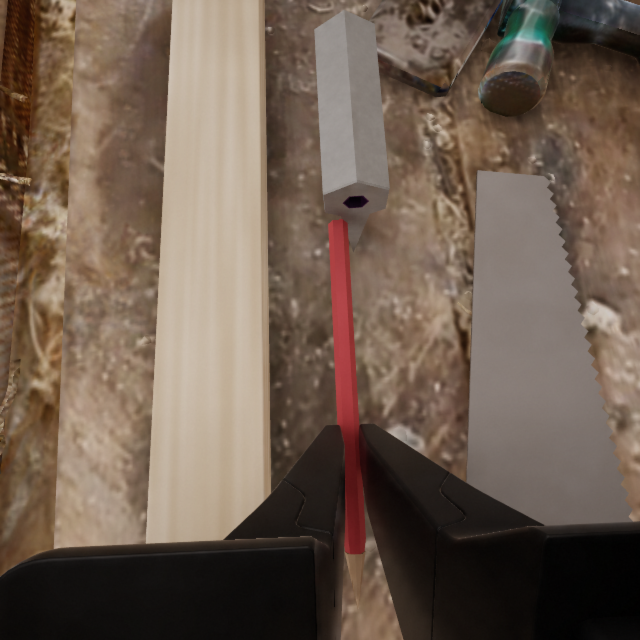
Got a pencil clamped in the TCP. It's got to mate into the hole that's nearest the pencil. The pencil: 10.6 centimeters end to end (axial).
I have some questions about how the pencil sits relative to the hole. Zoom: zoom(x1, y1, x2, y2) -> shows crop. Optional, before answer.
zoom(270, 170, 410, 310)
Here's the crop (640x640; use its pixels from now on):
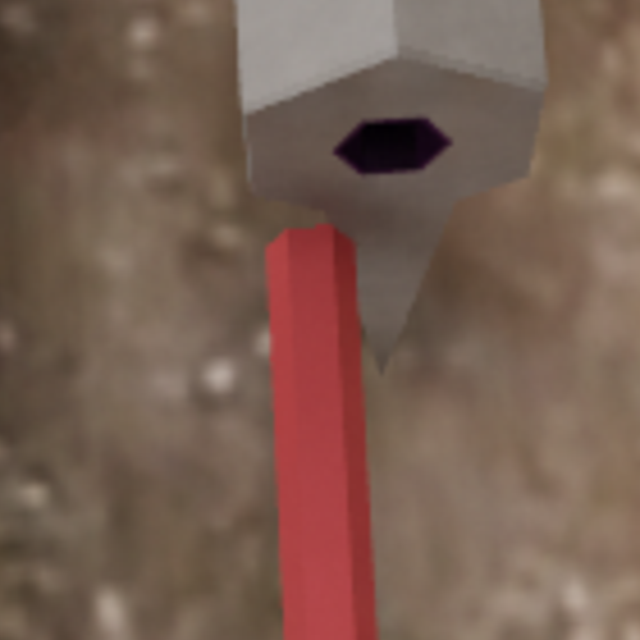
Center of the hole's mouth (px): (392, 146)
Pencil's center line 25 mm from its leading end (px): (328, 598)
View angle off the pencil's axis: 63 degrees
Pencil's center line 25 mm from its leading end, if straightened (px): (331, 600)
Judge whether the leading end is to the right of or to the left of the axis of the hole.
Left
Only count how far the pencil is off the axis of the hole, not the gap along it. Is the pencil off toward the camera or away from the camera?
away from the camera
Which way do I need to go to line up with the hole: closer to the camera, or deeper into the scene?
Closer to the camera.
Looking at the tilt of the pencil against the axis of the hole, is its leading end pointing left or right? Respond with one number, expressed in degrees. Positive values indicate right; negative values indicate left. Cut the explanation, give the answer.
0
